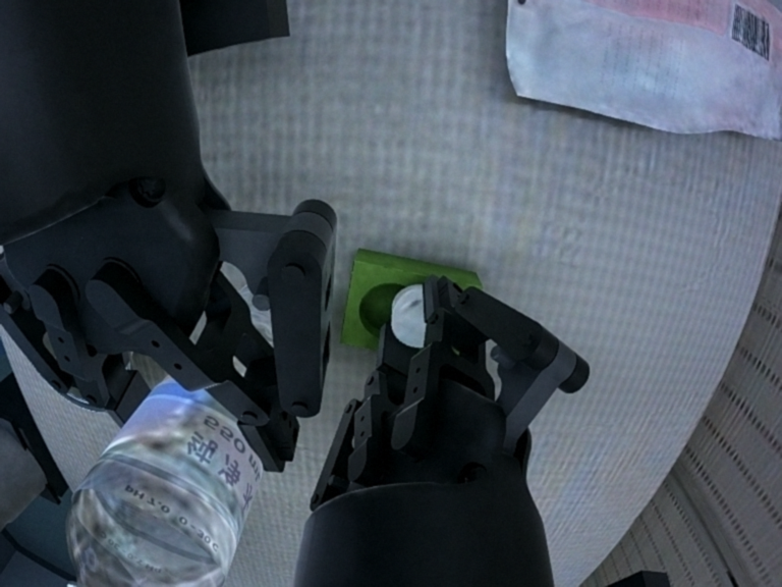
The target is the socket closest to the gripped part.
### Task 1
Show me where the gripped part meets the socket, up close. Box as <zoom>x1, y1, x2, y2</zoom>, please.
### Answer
<zoom>320, 220, 500, 400</zoom>
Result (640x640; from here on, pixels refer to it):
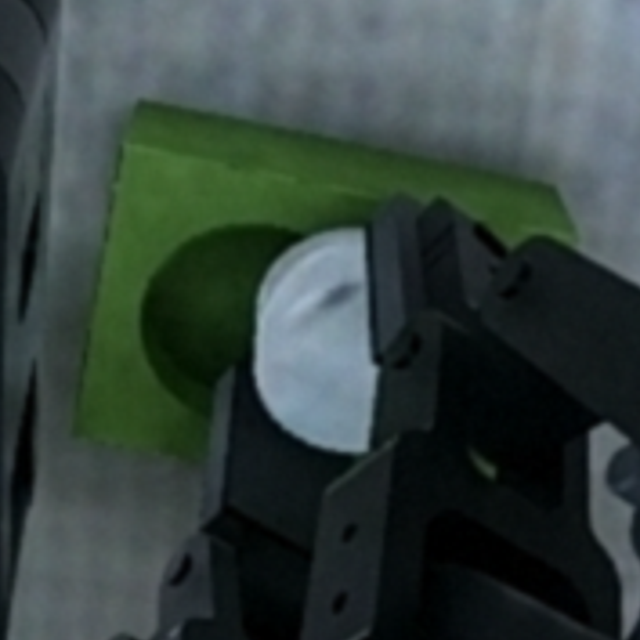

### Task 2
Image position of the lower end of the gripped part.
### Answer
[356, 313]

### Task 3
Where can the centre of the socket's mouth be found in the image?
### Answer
[253, 329]

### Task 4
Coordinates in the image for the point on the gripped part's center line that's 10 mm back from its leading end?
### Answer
[358, 351]

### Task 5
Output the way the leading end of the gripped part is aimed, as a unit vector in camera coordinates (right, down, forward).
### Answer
[0.04, -0.52, 0.85]

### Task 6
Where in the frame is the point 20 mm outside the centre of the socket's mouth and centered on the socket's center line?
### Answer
[248, 389]

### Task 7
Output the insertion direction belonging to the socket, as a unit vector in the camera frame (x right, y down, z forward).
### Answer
[0.04, -0.39, 0.92]

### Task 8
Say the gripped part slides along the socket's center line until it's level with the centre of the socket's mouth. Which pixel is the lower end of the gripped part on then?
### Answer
[356, 305]

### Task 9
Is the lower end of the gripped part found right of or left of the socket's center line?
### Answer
right

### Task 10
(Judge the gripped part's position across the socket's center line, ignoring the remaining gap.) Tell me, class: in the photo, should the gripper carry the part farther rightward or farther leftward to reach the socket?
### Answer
It should carry it farther leftward.

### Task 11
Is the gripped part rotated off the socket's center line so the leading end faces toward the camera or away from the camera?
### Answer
toward

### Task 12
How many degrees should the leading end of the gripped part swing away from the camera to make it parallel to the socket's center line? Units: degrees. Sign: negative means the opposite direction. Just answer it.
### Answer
+8

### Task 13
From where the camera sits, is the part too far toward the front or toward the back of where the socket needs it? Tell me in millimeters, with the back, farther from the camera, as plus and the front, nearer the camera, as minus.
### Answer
-4.3 mm

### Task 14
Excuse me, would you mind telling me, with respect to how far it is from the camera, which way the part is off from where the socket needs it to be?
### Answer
Too near the camera
